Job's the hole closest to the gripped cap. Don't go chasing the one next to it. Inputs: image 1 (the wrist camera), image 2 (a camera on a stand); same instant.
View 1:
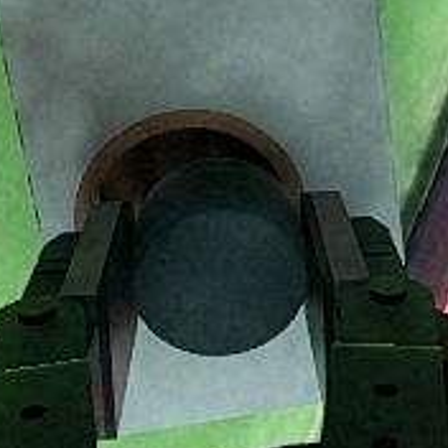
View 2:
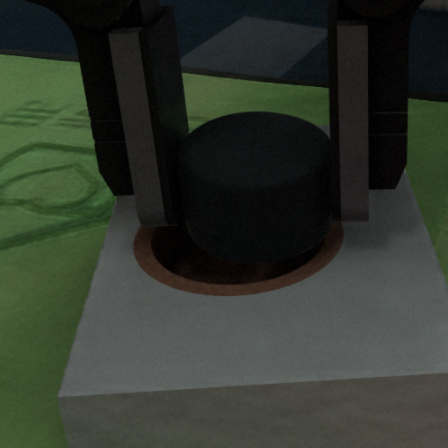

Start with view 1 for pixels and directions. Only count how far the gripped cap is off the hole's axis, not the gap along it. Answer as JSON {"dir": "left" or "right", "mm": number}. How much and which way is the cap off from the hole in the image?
{"dir": "right", "mm": 5}
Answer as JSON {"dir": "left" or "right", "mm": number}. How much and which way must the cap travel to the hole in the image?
{"dir": "left", "mm": 5}
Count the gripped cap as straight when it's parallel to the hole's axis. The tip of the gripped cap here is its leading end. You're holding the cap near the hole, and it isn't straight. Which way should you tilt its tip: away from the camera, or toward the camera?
away
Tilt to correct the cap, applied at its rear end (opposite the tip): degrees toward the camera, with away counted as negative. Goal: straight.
5°
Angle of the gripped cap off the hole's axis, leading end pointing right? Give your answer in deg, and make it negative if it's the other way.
0
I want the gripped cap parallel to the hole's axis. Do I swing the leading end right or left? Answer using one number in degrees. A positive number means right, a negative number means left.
0
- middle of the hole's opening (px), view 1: [191, 217]
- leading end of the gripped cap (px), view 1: [218, 228]
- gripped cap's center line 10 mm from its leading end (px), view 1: [219, 260]
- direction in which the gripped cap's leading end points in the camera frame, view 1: [-0.09, -0.34, 0.94]
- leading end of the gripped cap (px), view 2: [261, 220]
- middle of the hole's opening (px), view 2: [239, 234]
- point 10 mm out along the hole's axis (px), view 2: [235, 190]
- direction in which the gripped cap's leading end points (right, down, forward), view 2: [0.03, 0.83, 0.55]
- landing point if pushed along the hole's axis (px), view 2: [262, 235]
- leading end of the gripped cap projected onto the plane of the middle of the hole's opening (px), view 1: [217, 218]
